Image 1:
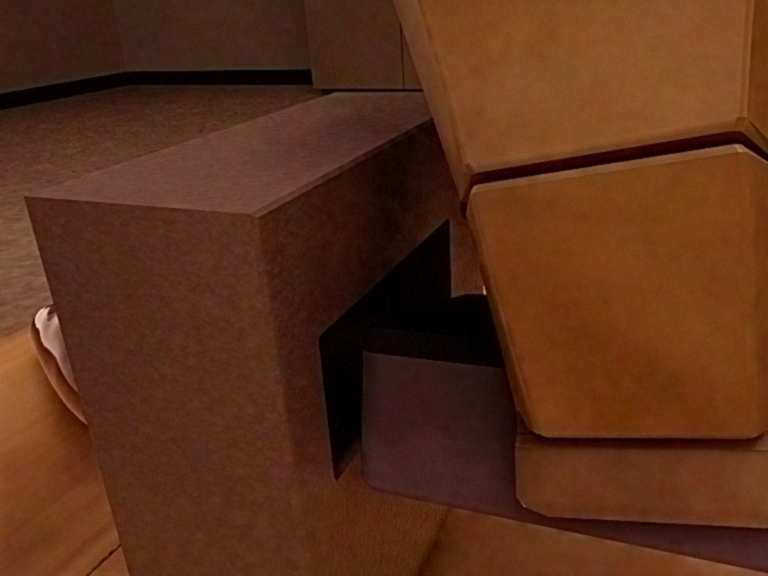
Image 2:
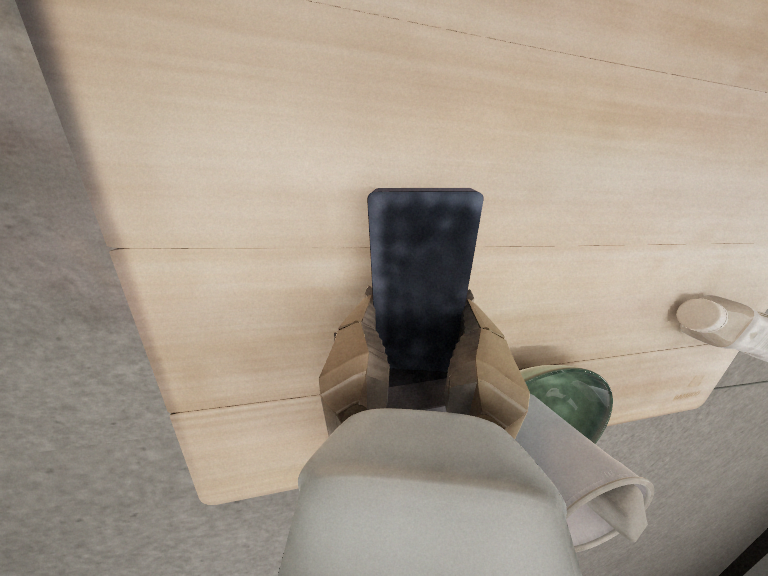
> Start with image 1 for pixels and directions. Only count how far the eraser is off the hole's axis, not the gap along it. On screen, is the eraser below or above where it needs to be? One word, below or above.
below
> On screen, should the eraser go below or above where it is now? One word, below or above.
above
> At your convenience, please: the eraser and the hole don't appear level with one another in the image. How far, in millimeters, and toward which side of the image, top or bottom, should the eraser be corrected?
Toward the top, 7.6 mm
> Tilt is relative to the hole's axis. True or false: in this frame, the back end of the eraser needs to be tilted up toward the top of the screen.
False
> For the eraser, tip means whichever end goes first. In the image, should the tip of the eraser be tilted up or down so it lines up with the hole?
up
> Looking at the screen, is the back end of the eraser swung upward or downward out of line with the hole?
upward
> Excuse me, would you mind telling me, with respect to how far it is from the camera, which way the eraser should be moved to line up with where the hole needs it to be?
Nearer the camera
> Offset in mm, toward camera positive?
-1.6 mm
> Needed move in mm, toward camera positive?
1.6 mm
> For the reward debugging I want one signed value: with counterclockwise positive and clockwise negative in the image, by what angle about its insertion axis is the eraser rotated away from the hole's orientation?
-18°
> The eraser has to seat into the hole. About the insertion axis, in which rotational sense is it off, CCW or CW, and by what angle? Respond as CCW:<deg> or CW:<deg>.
CW:18
